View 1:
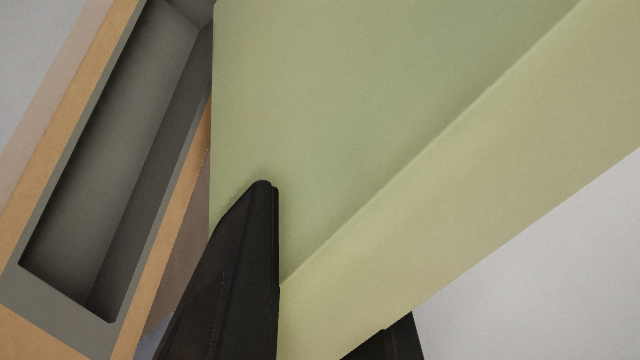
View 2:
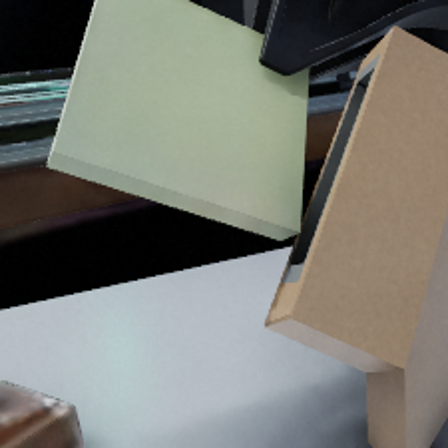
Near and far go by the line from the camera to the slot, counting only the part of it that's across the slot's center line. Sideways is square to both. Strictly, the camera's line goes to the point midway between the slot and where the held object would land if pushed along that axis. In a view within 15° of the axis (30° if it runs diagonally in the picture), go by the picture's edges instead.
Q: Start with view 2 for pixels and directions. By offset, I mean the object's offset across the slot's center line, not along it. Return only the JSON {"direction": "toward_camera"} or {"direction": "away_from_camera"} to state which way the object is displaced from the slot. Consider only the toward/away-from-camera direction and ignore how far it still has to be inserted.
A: {"direction": "away_from_camera"}
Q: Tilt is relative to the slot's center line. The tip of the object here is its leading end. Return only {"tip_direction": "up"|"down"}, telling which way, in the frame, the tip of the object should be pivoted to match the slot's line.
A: {"tip_direction": "down"}
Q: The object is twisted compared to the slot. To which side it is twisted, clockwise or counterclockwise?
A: Counterclockwise
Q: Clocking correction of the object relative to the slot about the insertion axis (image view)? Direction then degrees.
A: CW 9.9 deg
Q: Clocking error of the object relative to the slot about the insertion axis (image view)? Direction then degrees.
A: CCW 9.9 deg
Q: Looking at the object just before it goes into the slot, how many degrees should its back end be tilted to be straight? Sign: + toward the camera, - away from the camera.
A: -13.2°
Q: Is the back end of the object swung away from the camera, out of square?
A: No
